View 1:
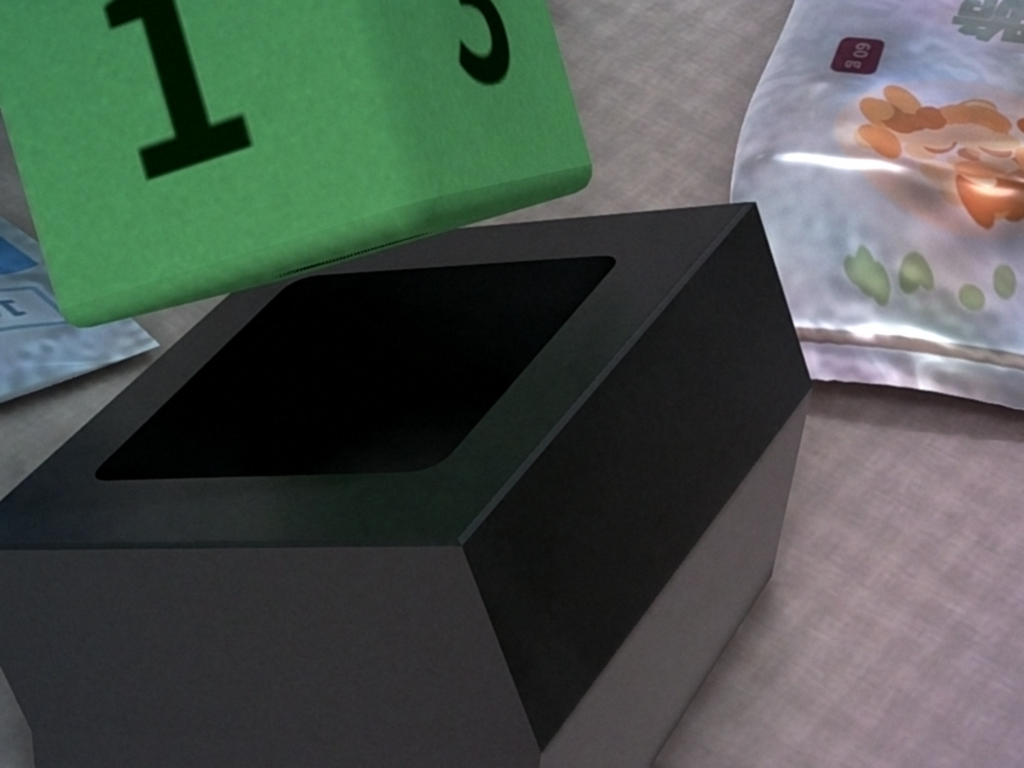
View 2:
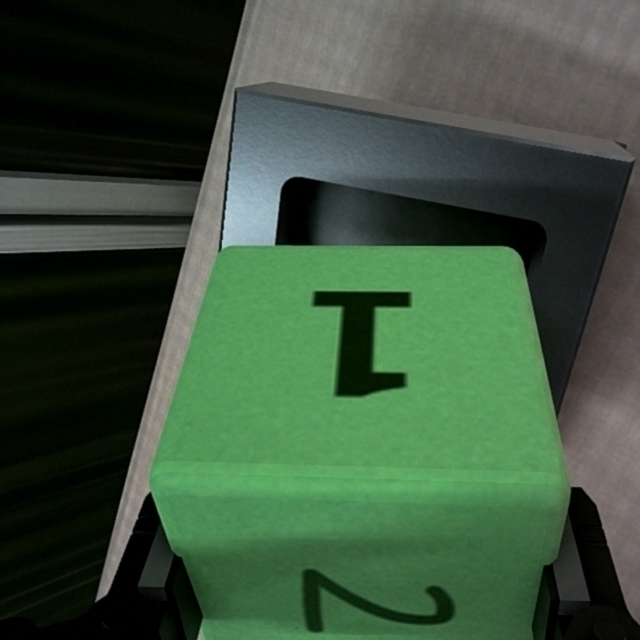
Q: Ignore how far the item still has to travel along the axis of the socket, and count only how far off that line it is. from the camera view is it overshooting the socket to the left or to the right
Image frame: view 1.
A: to the right
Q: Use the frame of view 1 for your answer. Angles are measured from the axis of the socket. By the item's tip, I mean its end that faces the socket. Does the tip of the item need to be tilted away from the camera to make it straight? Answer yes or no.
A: yes
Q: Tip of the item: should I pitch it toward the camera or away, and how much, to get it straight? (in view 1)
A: Away, 21°
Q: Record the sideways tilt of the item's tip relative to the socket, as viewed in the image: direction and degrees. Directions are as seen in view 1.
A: Left, 5°
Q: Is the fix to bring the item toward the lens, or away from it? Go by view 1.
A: Away from the lens, 0.9 mm.
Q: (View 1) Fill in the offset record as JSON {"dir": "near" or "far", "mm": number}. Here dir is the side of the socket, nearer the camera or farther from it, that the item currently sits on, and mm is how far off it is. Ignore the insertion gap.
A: {"dir": "near", "mm": 0.9}
